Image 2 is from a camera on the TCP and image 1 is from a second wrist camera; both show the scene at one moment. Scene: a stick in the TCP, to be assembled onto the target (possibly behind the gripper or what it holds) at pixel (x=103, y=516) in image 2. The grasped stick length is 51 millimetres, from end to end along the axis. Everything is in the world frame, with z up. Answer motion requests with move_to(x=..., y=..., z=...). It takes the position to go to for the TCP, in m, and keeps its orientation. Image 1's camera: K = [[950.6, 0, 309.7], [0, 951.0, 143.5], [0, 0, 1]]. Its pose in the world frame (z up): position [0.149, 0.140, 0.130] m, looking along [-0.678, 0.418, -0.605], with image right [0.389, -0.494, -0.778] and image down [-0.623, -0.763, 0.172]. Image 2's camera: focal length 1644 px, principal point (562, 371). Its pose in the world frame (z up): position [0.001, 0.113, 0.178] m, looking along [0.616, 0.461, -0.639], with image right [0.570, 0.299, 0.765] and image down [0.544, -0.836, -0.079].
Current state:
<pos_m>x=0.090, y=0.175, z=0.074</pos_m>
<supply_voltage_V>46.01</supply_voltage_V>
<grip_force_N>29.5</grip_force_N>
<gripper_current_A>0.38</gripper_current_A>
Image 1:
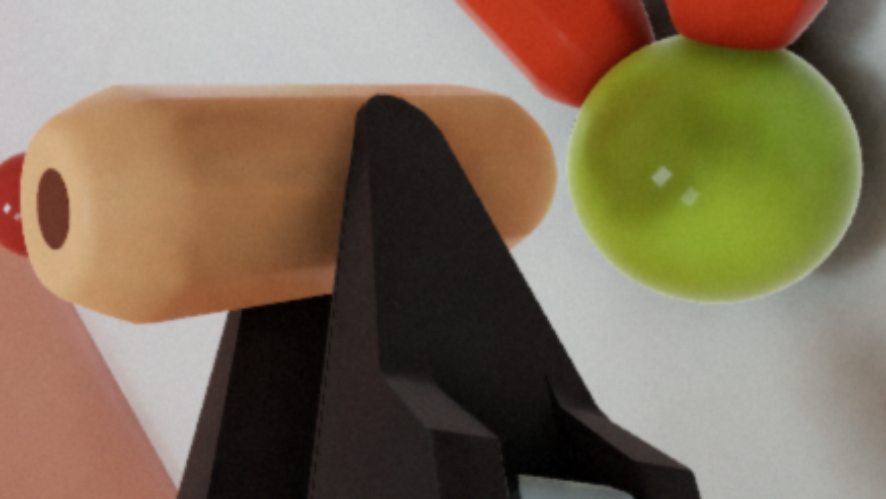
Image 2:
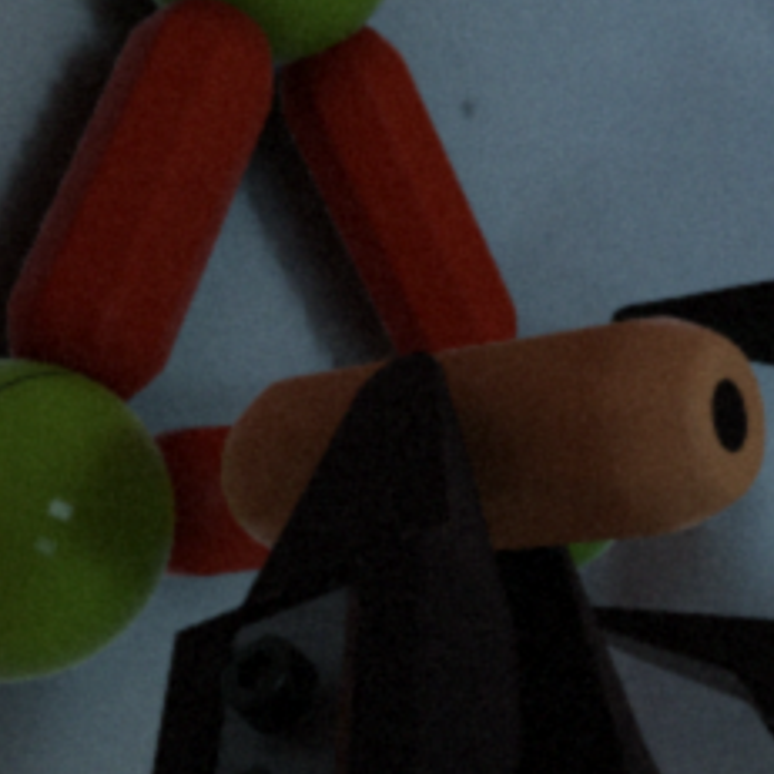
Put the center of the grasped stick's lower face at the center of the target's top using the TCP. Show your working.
Now at x=0.090, y=0.175, z=0.074
Move by x=-0.003, y=-0.006, z=-0.019
x: 0.090 - 0.003 = 0.087
y: 0.175 - 0.006 = 0.169
z: 0.074 - 0.019 = 0.055
Final answer: move_to(x=0.087, y=0.169, z=0.055)
